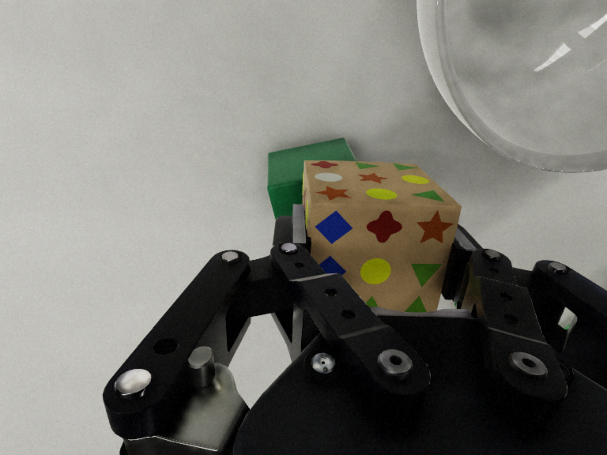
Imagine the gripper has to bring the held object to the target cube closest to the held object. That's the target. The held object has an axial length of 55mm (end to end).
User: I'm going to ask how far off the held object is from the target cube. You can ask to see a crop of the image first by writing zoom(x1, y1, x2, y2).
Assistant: zoom(220, 90, 520, 390)
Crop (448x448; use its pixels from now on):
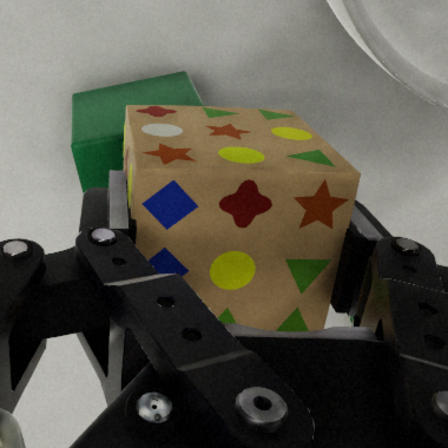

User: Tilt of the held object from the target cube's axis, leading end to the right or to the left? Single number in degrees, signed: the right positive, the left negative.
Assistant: 1

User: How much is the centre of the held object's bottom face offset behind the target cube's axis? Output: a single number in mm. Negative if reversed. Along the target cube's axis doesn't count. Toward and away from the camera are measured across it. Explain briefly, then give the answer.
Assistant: Leading end at (201, 181), target cube at (151, 191)
Gap along the axis ≈ 9.9 mm
Pushed straight on, it lands at (196, 168)
Its miss has a component of 9.7 px toward the viewer
Scale that way ≈ 2.4 px/mm
Offset = 9.7 / 2.4 = 4.0 mm
Final answer: -4.0

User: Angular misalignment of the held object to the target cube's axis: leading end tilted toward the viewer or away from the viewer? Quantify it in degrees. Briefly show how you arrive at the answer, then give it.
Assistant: If it were straight, the held object would be seen about 32° from end-on
It's seen about 25° from end-on
Its rear end leans 32 - 25 = 7° toward the viewer, so its leading end points away from the viewer
Final answer: 7° away

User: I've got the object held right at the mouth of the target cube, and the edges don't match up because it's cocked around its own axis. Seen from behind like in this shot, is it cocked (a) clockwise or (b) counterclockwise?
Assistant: a

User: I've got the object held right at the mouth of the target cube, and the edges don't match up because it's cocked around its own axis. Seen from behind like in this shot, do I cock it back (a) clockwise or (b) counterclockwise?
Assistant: b
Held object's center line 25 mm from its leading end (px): (213, 215)
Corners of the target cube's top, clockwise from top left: (69, 145), (211, 116), (224, 232), (99, 257)
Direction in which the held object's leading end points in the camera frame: [-0.02, -0.44, 0.90]
